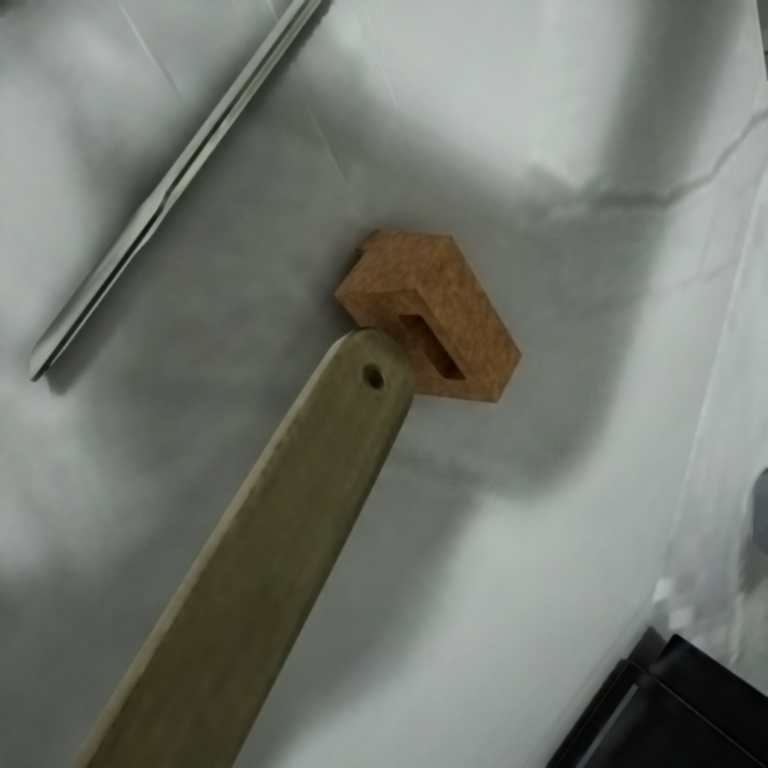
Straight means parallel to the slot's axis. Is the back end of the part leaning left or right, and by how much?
Right, 4°
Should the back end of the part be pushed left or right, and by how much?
Left, 4°
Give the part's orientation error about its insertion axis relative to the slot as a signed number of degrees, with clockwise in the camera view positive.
-16°
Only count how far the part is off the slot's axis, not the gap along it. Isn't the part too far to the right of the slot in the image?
No
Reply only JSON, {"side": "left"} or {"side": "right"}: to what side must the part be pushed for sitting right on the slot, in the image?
{"side": "right"}
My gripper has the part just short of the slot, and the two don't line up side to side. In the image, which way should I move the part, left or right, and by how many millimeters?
Right, 12 mm
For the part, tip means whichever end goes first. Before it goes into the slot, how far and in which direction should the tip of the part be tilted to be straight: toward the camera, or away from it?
20° toward the camera
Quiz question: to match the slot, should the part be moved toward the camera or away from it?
Toward it
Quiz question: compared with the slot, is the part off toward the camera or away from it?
Away from it
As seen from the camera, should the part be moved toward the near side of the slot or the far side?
near
